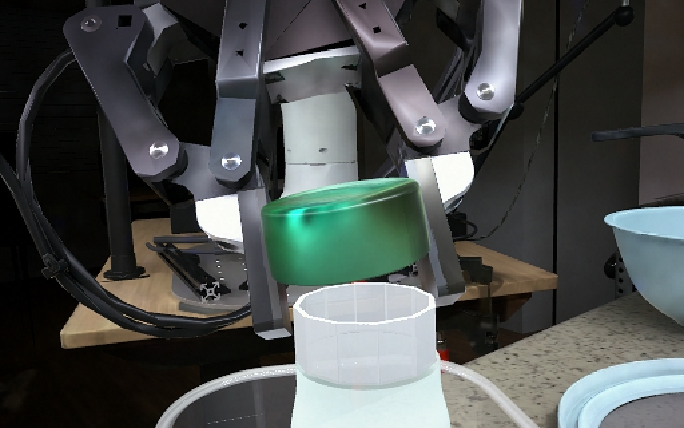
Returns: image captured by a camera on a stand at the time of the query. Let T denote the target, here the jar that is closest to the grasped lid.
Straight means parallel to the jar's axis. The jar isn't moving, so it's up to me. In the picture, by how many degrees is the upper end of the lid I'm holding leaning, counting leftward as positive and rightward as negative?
8°
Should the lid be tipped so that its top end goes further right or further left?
right
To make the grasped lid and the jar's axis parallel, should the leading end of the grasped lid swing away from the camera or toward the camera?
Toward
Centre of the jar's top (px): (364, 300)
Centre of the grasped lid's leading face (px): (350, 259)
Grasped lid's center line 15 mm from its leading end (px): (340, 202)
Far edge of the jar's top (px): (363, 282)
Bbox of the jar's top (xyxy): [294, 282, 435, 324]
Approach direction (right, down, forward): [0.04, 0.99, 0.13]
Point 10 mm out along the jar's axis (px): (363, 262)
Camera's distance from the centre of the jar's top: 14.0 cm
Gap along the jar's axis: 10.4 mm
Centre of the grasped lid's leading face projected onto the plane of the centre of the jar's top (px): (351, 298)
